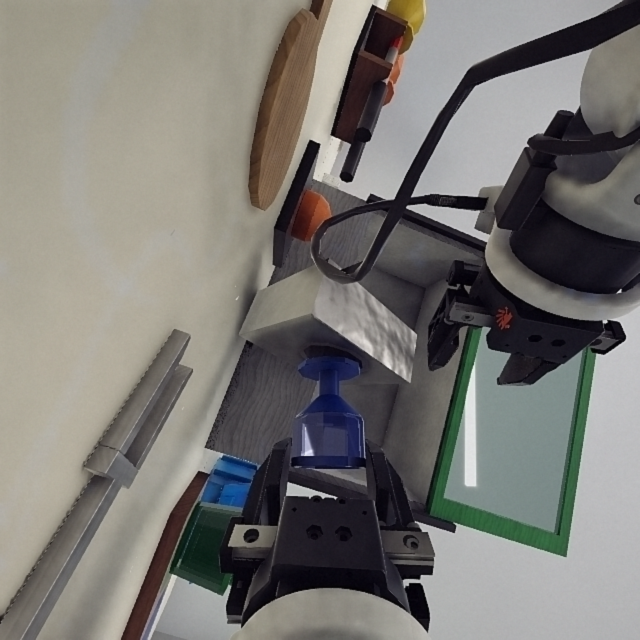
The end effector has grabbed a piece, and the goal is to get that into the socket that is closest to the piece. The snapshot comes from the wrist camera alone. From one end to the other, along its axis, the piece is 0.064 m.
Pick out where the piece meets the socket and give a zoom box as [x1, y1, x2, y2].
[230, 270, 460, 500]
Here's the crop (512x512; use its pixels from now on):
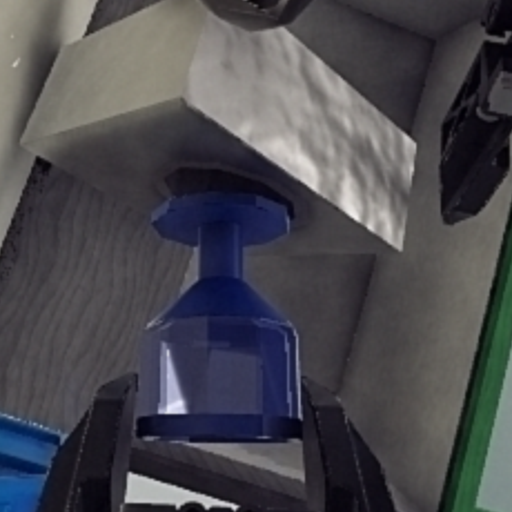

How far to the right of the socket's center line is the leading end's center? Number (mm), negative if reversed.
-1.0

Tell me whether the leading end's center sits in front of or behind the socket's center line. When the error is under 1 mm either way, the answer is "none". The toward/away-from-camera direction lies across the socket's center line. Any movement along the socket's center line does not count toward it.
in front

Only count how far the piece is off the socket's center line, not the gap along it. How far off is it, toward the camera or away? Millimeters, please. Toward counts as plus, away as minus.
+3.4 mm

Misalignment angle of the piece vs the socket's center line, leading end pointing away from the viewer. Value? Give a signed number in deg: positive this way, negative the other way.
1

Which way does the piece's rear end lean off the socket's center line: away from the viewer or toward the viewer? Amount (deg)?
toward, 1°

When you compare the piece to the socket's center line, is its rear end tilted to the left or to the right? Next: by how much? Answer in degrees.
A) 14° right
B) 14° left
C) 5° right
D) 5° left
A

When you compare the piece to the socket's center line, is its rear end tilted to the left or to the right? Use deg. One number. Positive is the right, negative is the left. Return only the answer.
14

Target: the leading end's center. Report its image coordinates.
(220, 216)

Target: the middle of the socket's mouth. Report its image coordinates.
(229, 198)

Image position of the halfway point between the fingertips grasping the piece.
(219, 382)

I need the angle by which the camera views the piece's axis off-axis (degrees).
71°

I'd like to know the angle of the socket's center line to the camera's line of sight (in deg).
70°

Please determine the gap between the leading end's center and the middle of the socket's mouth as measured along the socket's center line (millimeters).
7.8 mm

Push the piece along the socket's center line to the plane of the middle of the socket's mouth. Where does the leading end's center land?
(227, 194)

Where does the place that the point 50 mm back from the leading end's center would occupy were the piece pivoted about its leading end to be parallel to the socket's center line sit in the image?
(176, 378)
